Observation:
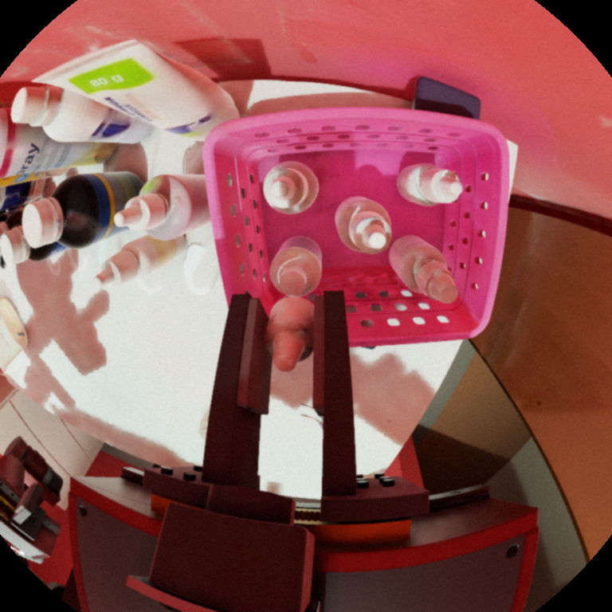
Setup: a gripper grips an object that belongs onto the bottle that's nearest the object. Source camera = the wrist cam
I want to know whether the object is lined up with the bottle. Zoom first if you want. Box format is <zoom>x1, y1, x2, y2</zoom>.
<zoom>210, 210, 370, 370</zoom>
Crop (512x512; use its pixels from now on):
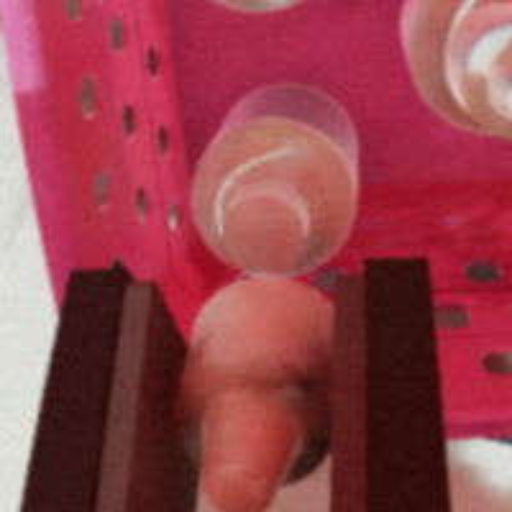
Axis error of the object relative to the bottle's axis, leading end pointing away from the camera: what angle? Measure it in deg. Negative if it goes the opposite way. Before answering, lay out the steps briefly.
Leading end at (271, 346)
20 mm back along its center line: (249, 441)
If it were straight, that would be at (252, 438)
The difference has a component of 3.1 px away from the camera
At about 7.61 px/mm, that's 3.1 / 7.61 = 0.4 mm
Its rear end leans asin(0.4 / 20) = 1° that way, so its leading end points toward the camera
Answer: -1
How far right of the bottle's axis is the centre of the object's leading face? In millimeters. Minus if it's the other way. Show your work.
Leading end at (271, 346), bottle at (262, 236)
Gap along the axis ≈ 33.8 mm
Pushed straight on, it lands at (291, 243)
Its miss has a component of 30.2 px right
Scale that way ≈ 6.2 px/mm
Offset = 30.2 / 6.2 = 4.9 mm
Answer: 4.9
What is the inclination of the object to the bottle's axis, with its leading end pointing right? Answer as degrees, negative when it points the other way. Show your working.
Leading end at (271, 346)
20 mm back along its center line: (249, 441)
If it were straight, that would be at (252, 438)
The difference has a component of 1.8 px left
At about 9.49 px/mm, that's 1.8 / 9.49 = 0.2 mm
Its rear end leans asin(0.2 / 20) = 1° that way, so its leading end points right
Answer: 1
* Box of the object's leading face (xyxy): [193, 274, 350, 411]
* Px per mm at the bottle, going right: 6.2
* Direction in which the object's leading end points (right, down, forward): [0.08, -0.46, 0.88]
